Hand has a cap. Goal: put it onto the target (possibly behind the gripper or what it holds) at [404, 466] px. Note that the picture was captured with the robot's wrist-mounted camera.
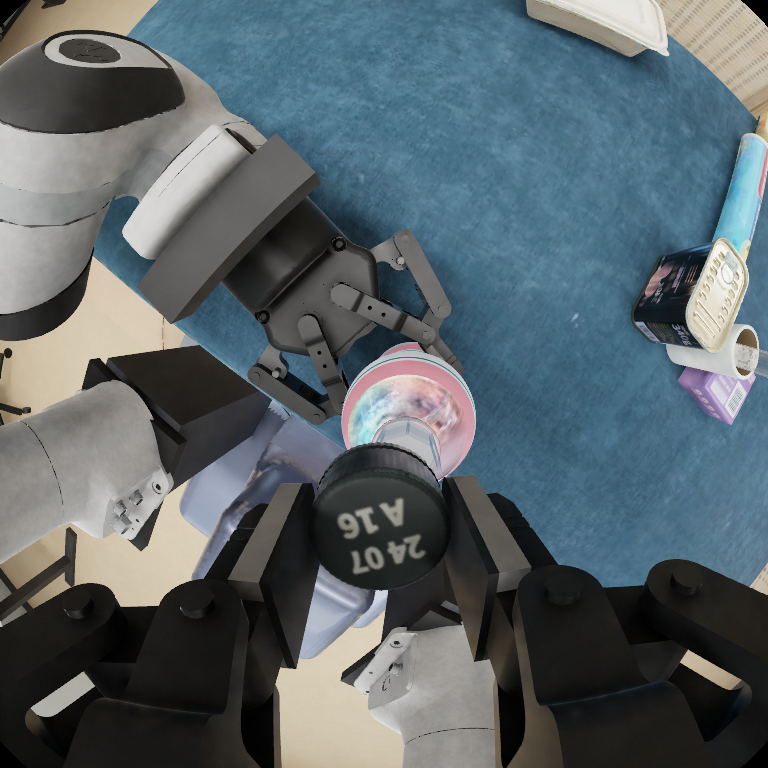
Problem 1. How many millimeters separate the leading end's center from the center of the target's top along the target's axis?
34.2 mm
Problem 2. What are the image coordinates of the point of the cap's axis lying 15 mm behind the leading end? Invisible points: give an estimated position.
[379, 529]
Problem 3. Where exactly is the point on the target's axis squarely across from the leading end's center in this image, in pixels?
[398, 516]
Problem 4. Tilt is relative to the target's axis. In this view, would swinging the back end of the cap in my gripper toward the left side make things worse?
No
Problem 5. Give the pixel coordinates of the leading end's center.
[379, 500]
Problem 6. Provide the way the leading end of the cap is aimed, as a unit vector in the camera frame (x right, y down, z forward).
[-0.02, -0.10, 0.99]
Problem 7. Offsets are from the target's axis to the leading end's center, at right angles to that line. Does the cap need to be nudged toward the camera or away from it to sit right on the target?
Away from it
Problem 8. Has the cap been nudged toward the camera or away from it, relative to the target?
Toward it
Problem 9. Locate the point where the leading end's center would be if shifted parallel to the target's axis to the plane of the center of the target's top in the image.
[389, 453]
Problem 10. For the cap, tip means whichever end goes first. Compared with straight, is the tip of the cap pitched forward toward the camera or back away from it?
The tip is pitched back away from the camera.
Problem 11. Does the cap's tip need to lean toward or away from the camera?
It needs to lean toward the camera.
